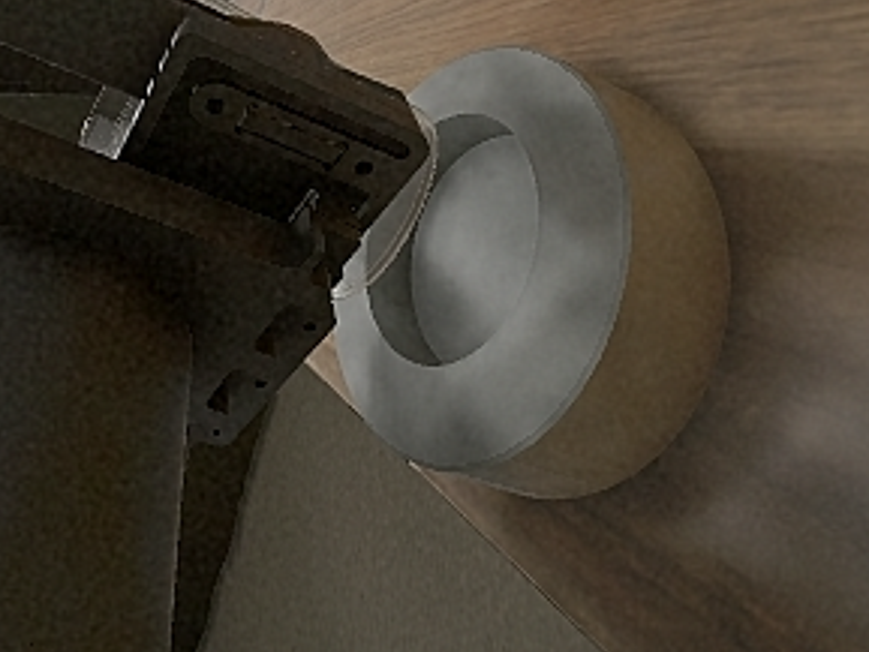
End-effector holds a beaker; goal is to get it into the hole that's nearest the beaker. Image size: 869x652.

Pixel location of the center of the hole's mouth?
(436, 229)
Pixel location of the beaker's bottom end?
(379, 205)
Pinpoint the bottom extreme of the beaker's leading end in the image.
(334, 296)
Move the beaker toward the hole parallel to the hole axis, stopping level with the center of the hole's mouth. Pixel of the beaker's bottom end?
(397, 212)
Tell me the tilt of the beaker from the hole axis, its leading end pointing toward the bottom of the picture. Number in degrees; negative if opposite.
+8.1
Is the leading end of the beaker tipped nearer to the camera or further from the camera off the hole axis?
nearer
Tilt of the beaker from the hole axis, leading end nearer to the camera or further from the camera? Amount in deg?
10.2° nearer
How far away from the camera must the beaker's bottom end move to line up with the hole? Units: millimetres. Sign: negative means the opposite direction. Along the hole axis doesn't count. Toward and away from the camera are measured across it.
-22
